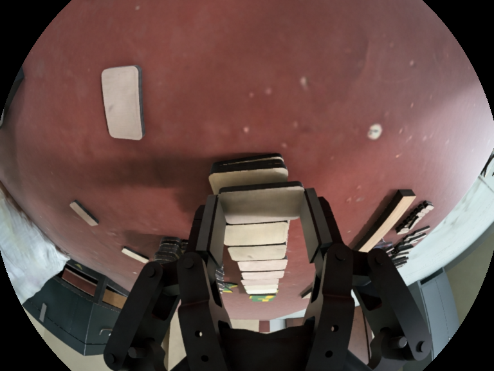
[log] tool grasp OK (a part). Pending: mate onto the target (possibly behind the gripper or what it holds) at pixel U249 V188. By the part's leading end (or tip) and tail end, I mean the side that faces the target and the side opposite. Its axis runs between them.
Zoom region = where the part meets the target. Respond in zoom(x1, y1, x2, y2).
zoom(170, 120, 360, 310)
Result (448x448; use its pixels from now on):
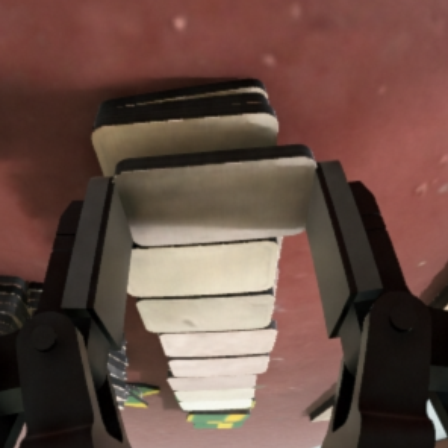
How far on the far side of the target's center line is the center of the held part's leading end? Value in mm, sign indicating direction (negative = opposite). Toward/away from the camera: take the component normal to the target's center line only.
+2.0
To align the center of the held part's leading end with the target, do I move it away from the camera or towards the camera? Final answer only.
towards
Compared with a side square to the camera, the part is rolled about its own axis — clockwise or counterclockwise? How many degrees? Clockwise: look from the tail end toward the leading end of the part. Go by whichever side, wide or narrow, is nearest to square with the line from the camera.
2 deg counterclockwise
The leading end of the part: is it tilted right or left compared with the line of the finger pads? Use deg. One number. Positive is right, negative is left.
0
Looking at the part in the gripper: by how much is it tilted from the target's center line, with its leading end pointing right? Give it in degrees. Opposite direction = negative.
0
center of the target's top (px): (187,162)
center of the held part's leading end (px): (216,193)
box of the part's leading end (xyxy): [111, 141, 313, 233]
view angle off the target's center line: 44 deg
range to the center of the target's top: 11.0 cm
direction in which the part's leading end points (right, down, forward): [0.02, -0.66, 0.75]
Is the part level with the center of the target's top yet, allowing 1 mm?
no
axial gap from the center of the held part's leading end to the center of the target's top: 9.3 mm
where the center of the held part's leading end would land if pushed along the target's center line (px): (214,167)
